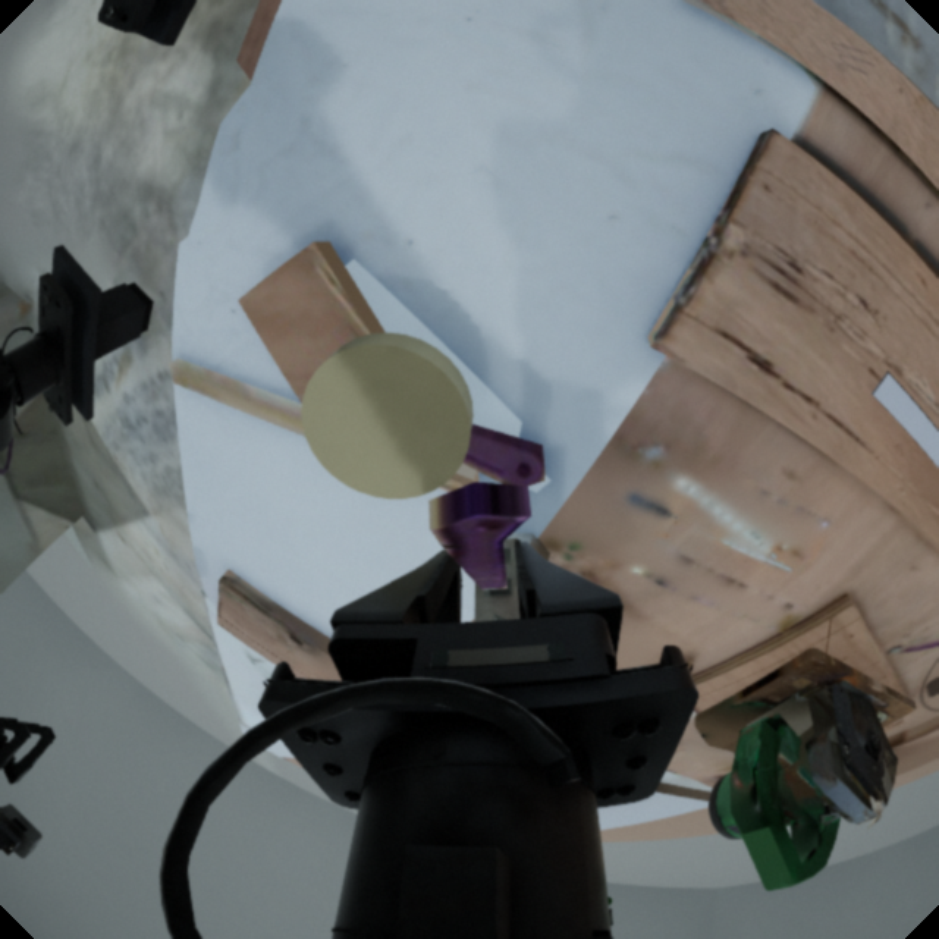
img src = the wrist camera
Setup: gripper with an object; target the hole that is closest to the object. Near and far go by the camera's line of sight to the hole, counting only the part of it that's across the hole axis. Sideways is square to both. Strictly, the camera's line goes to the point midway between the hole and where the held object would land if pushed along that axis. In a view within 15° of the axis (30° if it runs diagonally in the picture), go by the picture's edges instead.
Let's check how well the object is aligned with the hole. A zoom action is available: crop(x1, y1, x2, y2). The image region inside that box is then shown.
crop(390, 490, 540, 640)
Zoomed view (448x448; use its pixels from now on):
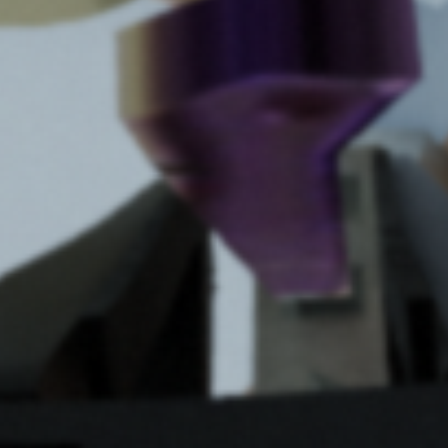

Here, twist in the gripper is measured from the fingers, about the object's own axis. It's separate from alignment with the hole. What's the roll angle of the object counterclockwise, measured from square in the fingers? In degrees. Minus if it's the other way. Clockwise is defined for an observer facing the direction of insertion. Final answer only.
0.5

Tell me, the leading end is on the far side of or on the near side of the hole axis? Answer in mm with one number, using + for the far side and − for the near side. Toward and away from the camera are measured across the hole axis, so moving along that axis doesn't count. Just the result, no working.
2

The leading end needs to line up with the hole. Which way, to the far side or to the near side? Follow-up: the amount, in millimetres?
Near side, 2 mm

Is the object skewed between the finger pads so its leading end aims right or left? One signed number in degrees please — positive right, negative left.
0.6

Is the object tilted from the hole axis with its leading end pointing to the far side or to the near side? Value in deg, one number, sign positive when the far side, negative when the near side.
12.9

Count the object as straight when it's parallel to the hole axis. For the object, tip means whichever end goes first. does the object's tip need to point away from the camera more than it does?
no
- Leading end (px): (312, 274)
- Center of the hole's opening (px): (321, 292)
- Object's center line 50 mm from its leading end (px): (287, 219)
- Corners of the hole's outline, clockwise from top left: (280, 271), (362, 264), (363, 313), (280, 319)
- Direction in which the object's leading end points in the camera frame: [0.13, 0.41, 0.90]
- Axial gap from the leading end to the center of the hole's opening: 6 mm
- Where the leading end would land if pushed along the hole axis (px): (317, 285)
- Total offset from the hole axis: 2 mm
